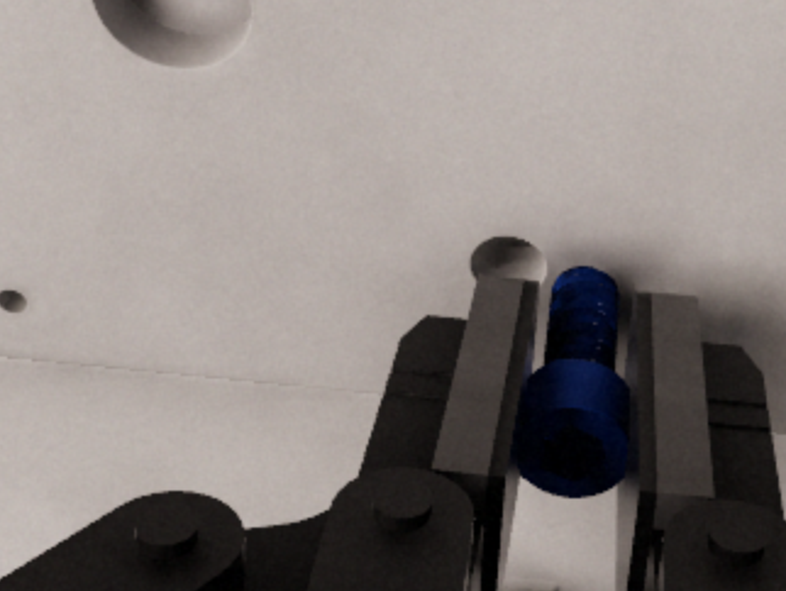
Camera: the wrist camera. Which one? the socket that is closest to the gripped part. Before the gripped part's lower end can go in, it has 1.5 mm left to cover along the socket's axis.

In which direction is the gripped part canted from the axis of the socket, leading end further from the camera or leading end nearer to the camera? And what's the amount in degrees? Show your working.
Leading end at x=585, y=291
20 mm back along its center line: x=576, y=402
If it were straight, that would be at x=575, y=411
The difference has a component of 8.9 px nearer to the camera
At about 6.76 px/mm, that's 8.9 / 6.76 = 1.3 mm
Its tail end leans asin(1.3 / 20) = 4° that way, so its leading end points further from the camera
Final answer: further, 4°
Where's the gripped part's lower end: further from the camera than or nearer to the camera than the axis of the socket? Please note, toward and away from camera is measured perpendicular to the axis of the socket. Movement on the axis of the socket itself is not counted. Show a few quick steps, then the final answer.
Leading end at x=585, y=291, socket at x=508, y=266
Gap along the axis ≈ 1.5 mm
Pushed straight in, it lands at x=586, y=283
Its miss has a component of 7.3 px further from the camera
Scale that way ≈ 6.5 px/mm
Offset = 7.3 / 6.5 = 1.1 mm
Final answer: further
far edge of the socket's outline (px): x=505, y=295
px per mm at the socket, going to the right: 8.4
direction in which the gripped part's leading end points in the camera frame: [0.07, -0.52, 0.85]
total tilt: 4°
